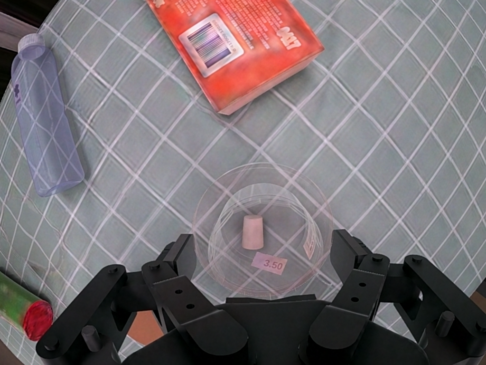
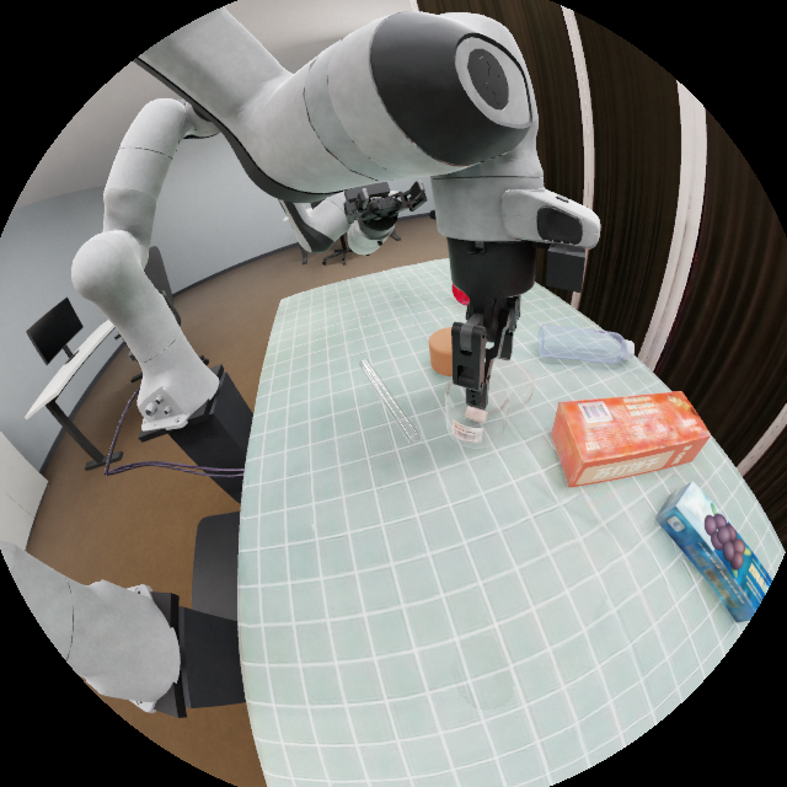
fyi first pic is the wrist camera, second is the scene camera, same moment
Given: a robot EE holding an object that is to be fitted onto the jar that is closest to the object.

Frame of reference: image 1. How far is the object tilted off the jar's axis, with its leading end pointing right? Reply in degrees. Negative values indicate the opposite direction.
0
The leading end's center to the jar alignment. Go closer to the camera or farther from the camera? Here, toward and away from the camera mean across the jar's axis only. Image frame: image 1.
farther
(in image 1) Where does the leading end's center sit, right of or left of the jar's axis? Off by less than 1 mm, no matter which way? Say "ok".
ok
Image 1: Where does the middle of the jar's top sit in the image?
[266, 255]
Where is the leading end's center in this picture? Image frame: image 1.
[262, 231]
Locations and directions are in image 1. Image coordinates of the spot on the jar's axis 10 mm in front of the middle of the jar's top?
[266, 262]
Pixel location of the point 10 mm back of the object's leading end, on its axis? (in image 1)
[263, 237]
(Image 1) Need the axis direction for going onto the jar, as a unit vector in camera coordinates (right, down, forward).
[0.04, -0.16, 0.99]
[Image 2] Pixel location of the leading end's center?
[497, 386]
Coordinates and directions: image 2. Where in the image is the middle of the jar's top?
[478, 388]
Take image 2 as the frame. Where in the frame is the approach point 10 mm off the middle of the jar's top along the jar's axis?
[478, 382]
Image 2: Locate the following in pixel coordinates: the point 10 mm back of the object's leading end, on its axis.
[497, 379]
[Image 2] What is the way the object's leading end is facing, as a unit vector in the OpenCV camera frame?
[0.16, 0.71, 0.68]
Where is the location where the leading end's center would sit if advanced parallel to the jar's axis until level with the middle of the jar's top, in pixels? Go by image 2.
[496, 393]
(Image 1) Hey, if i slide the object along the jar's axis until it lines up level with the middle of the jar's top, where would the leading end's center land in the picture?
[262, 225]
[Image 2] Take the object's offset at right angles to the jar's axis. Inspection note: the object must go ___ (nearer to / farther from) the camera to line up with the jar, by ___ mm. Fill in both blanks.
Farther from, 4.1 mm
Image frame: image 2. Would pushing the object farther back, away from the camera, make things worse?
No
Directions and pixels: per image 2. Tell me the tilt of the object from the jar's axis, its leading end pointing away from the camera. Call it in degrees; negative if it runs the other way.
0
